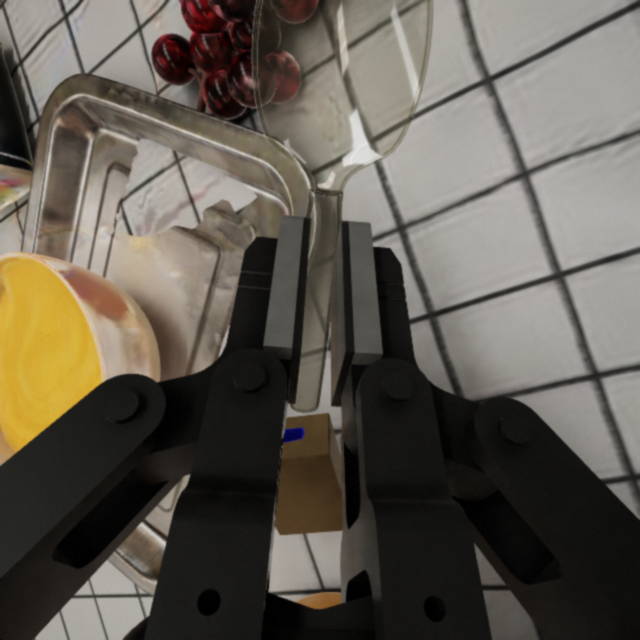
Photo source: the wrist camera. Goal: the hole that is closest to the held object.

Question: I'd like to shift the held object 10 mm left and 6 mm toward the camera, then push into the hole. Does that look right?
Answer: Not yet. Swing the held object's back end 13 deg left and 8 deg away from the camera, pivoting on its leading end. Then make that move, and slide it straight in.
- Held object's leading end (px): (303, 412)
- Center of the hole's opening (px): (283, 435)
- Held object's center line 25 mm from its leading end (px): (308, 367)
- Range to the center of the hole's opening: 15.4 cm
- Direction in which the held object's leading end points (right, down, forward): [-0.08, 0.72, 0.69]
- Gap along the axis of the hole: 1 mm
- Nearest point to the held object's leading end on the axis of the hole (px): (282, 434)
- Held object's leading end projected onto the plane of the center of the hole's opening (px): (304, 413)
